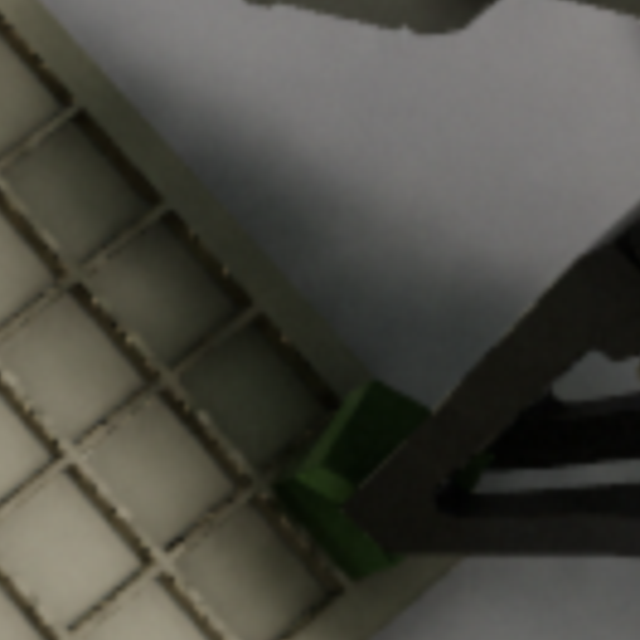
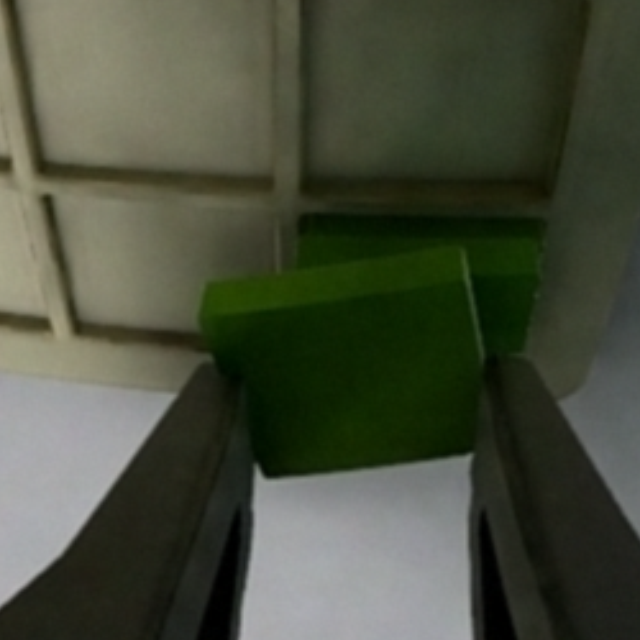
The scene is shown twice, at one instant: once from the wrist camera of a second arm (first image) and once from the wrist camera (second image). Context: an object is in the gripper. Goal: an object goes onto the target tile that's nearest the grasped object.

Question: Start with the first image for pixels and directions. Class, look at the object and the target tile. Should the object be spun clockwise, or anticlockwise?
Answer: clockwise
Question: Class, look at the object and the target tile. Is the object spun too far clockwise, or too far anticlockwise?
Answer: anticlockwise
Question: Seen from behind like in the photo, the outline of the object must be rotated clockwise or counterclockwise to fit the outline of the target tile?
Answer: clockwise
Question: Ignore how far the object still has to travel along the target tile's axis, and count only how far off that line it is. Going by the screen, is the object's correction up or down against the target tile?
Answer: The correction is down on the screen.
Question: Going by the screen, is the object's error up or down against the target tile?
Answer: The error is up on the screen.
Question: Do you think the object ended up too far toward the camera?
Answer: Yes
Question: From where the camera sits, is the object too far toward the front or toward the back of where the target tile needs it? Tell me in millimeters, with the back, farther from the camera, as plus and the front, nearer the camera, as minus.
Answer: -7.4 mm
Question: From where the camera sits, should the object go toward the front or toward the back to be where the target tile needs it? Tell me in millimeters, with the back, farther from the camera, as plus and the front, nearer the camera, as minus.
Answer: +7.4 mm
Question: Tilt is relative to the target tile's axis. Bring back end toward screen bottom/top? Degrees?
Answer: Toward screen bottom, 8°
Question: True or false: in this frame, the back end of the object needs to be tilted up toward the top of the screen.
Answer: False
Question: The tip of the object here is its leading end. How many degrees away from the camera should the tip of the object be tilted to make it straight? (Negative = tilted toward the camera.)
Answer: -2°
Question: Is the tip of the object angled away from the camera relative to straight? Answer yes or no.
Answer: yes
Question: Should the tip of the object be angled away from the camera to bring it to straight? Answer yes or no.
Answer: no
